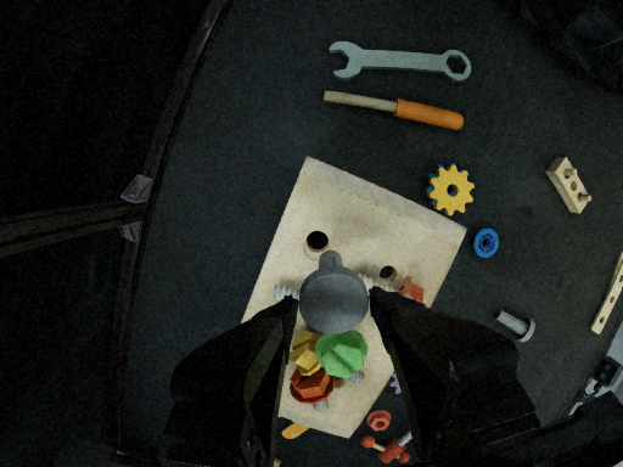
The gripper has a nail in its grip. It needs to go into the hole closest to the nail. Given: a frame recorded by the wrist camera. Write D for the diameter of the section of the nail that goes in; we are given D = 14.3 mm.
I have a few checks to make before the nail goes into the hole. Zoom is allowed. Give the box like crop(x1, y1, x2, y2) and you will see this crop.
crop(250, 210, 380, 340)
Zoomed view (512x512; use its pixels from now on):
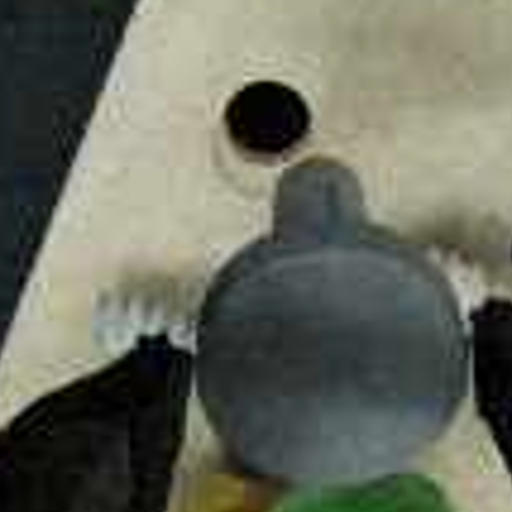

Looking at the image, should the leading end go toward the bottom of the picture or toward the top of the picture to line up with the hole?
up

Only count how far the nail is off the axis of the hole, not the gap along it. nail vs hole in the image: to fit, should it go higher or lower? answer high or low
high

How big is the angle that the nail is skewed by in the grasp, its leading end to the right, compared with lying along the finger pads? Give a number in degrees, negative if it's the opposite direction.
1

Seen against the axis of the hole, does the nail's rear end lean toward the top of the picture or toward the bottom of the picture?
down

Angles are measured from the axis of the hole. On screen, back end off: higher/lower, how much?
Lower, 9°

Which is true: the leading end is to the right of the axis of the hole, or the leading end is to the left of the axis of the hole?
right

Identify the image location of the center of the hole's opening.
(266, 124)

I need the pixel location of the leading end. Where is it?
(318, 196)

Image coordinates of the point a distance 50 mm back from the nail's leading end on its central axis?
(331, 358)

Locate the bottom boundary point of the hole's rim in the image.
(266, 168)

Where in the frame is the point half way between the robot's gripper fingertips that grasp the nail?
(331, 347)

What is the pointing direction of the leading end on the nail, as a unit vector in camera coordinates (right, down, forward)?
[0.02, -0.31, 0.95]

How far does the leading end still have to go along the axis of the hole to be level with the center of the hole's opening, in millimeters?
Can't tell exactly from nearly end-on: about 17 to 40 mm. A side view would settle it.

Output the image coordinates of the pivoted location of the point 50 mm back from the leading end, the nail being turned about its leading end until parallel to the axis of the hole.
(328, 296)

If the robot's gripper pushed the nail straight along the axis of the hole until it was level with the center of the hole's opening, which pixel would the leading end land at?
(315, 165)
